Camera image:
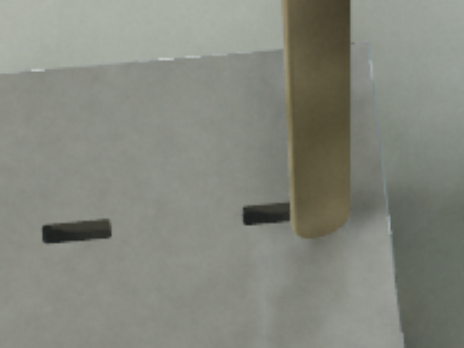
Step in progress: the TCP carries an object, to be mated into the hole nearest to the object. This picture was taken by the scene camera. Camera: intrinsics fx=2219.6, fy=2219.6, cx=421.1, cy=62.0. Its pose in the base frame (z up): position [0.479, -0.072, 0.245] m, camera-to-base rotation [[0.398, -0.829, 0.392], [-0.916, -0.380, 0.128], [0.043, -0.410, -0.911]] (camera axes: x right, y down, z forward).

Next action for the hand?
Swing the object's top 10.8 degrees nearer to the camera, pivoting on its lower end. Roll it 14.2 degrees clockwise, as seen from its top. Move the object 5 mm to the left and 3 mm further from the camera. Then push it straight in.
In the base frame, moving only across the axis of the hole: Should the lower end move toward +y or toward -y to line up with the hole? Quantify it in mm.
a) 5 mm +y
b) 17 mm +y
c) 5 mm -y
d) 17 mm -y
a
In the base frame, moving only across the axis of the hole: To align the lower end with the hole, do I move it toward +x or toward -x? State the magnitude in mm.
0 mm
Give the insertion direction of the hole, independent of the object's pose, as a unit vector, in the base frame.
[0.00, 0.00, -1.00]
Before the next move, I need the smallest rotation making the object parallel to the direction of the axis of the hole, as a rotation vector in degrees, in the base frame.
[5, -10, 0]
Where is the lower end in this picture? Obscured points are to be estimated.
x=321, y=232
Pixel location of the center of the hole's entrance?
x=276, y=212
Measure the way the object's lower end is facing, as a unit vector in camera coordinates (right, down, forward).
[-0.03, 0.57, 0.82]
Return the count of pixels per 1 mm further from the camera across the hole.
8.8
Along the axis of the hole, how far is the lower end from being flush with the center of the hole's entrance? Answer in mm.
1 mm
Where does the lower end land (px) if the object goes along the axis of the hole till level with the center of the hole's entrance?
x=321, y=234
